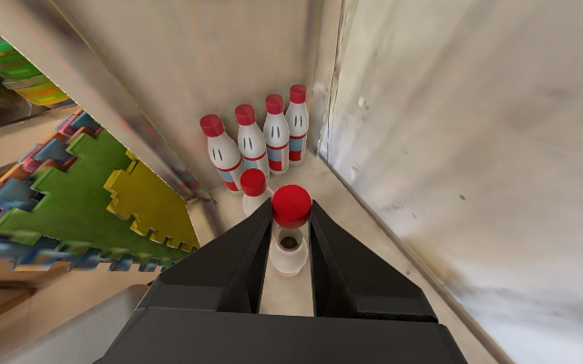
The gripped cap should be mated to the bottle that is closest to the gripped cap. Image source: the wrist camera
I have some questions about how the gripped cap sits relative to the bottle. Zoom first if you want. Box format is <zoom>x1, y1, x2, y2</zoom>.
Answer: <zoom>230, 160, 330, 260</zoom>
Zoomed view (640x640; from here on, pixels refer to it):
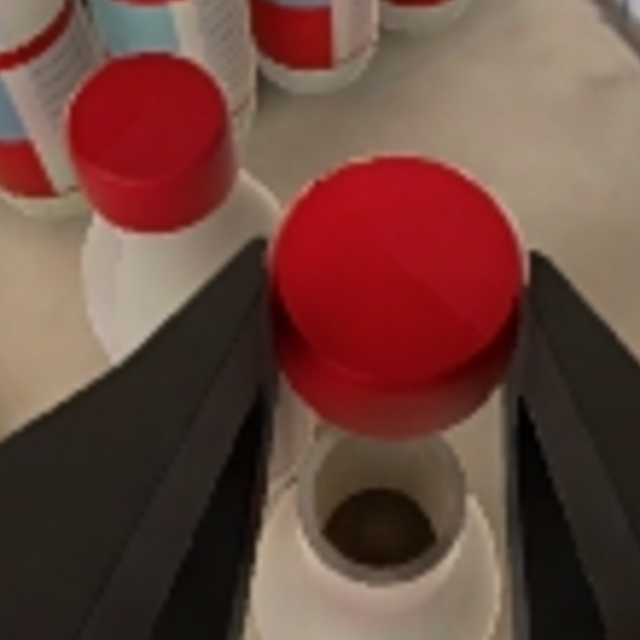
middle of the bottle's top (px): (381, 495)
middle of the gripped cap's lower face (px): (394, 320)
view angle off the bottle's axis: 14.1°
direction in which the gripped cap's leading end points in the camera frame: [-0.03, 0.51, 0.86]
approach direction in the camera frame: [-0.03, 0.52, 0.85]
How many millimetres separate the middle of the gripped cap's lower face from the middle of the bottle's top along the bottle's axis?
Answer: Can't tell exactly from nearly end-on: roughly 30 to 45 mm. A look from the side would settle it.
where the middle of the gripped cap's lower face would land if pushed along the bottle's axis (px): (387, 420)
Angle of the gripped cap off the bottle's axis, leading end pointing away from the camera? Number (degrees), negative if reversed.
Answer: +0.8
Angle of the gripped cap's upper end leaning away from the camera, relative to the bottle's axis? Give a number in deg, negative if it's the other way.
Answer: -0.8
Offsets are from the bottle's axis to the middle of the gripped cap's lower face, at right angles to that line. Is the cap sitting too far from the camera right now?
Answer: Yes
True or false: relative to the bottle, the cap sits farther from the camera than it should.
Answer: True
